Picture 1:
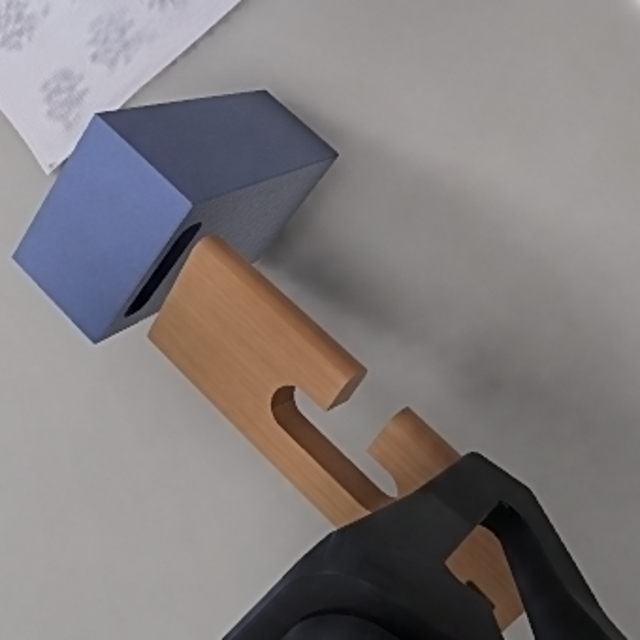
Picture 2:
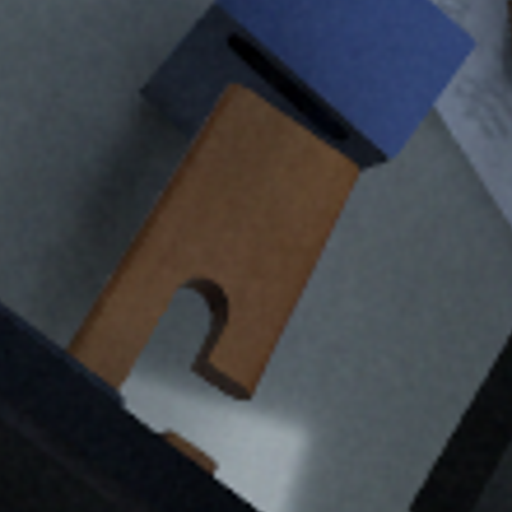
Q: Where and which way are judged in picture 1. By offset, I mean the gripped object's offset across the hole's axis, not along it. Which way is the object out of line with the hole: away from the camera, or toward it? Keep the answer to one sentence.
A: It is out of line toward the camera.

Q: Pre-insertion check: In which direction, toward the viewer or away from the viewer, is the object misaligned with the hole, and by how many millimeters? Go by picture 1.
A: Toward the viewer, 8.2 mm

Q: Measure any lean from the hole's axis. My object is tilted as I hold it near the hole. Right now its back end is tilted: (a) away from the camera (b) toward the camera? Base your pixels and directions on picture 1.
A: b

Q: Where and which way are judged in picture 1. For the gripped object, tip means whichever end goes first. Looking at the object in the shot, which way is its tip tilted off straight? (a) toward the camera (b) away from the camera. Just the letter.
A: b
